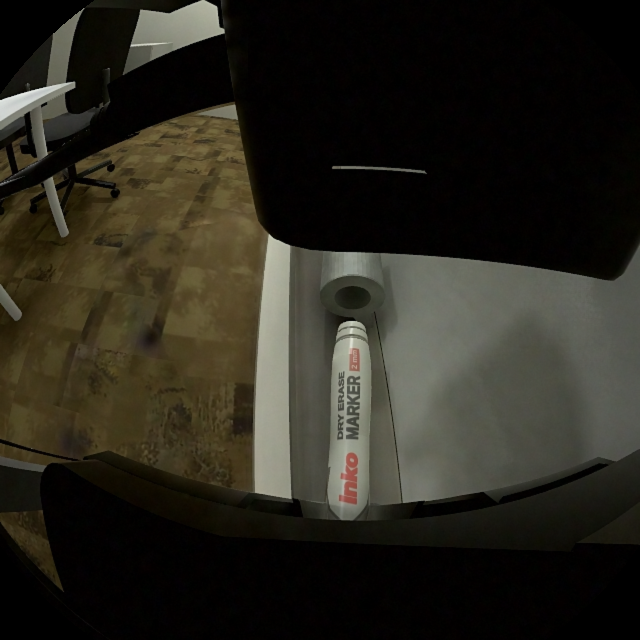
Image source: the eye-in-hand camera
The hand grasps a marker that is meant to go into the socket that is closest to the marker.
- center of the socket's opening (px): [352, 298]
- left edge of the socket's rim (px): [334, 298]
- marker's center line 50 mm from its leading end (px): [350, 434]
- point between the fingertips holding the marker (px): [344, 520]
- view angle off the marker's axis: 53 degrees
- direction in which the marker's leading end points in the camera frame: [0.07, -0.77, 0.63]
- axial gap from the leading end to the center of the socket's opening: 19.5 mm
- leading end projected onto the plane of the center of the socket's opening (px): [351, 297]
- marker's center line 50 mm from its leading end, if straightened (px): [350, 436]

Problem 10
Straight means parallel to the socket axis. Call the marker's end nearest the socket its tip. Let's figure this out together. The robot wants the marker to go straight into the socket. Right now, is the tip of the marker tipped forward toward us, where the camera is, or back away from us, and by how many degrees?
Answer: Back away from us, 4 degrees.

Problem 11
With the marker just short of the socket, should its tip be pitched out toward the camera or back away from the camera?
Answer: Out toward the camera

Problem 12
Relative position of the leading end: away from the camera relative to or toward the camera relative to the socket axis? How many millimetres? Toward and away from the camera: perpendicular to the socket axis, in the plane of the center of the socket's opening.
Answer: toward, 0.7 mm
